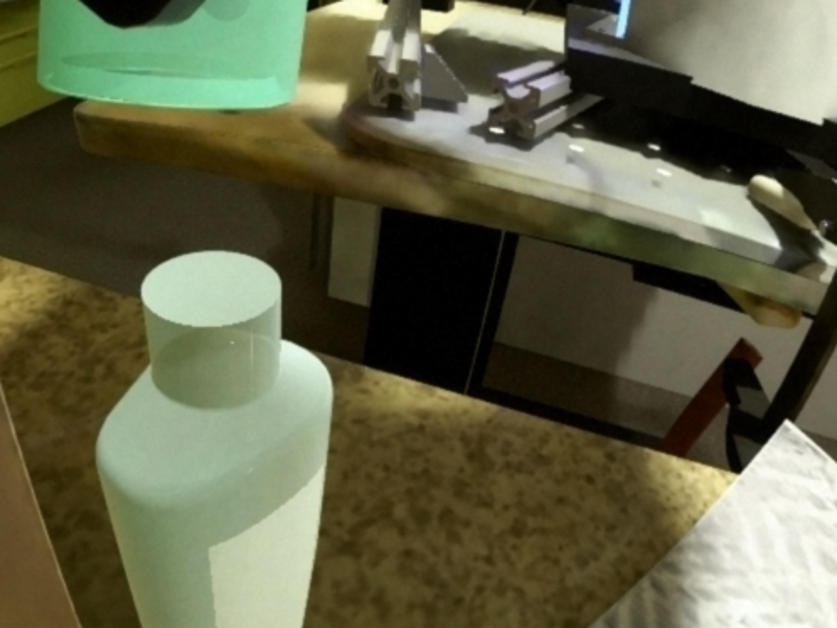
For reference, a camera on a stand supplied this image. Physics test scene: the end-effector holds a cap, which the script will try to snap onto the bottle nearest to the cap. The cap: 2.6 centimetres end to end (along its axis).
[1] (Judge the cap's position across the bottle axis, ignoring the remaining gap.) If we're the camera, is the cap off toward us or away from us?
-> toward us

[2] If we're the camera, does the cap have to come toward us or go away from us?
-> away from us

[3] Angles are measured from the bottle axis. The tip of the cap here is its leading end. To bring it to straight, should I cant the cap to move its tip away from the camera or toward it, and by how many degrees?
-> Tip away from the camera, 6.7°

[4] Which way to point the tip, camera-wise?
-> Away from the camera.

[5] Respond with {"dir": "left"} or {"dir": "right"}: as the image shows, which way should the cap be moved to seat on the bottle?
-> {"dir": "right"}

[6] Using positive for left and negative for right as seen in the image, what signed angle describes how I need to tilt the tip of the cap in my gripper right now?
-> -7.3°
